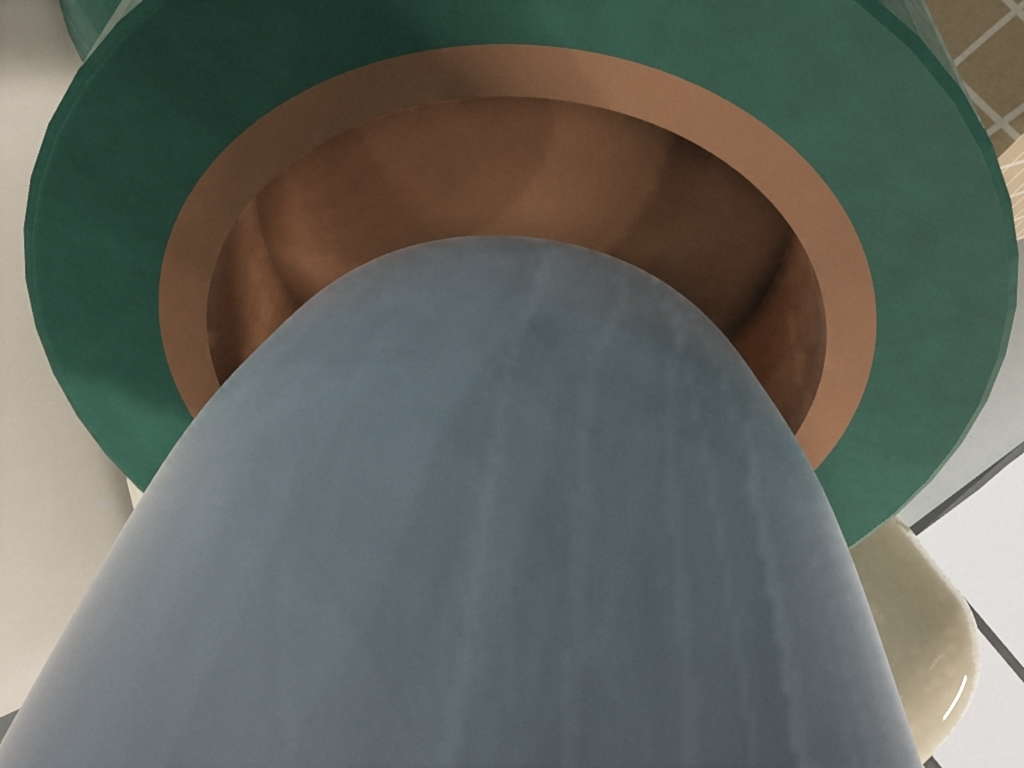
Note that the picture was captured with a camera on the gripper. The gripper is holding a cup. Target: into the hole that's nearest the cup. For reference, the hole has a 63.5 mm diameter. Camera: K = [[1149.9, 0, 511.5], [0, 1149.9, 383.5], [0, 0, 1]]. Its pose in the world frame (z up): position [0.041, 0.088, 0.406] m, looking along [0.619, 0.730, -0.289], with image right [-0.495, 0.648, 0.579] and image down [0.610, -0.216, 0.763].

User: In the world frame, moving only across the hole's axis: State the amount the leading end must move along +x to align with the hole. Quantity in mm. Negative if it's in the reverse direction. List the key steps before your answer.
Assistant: Move right ≈ 0.1 mm, along [-0.46, 0.63, 0.62]
Move to the far side ≈ -0.9 mm, along [0.89, 0.33, 0.32]
x: 0.1 × -0.46 + -0.9 × 0.89 = -0.8 mm
Final answer: -0.8
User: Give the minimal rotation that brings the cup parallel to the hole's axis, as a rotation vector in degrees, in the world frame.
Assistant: [0, -2, -2]
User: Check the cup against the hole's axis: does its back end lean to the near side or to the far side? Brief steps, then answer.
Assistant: If it were straight, the cup would be seen about 45° from end-on
It's seen about 48° from end-on
Its back end leans 48 - 45 = 3° to the far side, so its leading end points to the near side
Final answer: far side
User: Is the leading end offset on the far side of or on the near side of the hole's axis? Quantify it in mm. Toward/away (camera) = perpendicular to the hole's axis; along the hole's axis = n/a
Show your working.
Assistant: Leading end at [510, 411], hole at [513, 368]
Gap along the axis ≈ 5.4 mm
Pushed straight in, it lands at [512, 375]
Its miss has a component of 6.6 px to the far side
Scale that way ≈ 6.96 px/mm
Offset = 6.6 / 6.96 = 0.9 mm
Final answer: 0.9 mm to the far side
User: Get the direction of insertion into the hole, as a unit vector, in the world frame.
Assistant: [0.00, 0.70, -0.71]
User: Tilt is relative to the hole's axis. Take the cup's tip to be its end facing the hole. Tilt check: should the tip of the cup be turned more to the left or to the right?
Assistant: left
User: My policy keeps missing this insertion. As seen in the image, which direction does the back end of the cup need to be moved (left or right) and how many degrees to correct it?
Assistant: Right, 2 degrees
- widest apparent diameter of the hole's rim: 619 px
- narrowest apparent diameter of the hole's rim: 457 px
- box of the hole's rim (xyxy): [206, 96, 825, 556]
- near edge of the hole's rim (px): [530, 97]
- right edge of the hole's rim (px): [818, 387]
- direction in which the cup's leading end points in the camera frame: [0.07, -0.72, 0.68]
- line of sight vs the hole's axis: 43 deg
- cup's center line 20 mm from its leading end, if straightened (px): [500, 572]
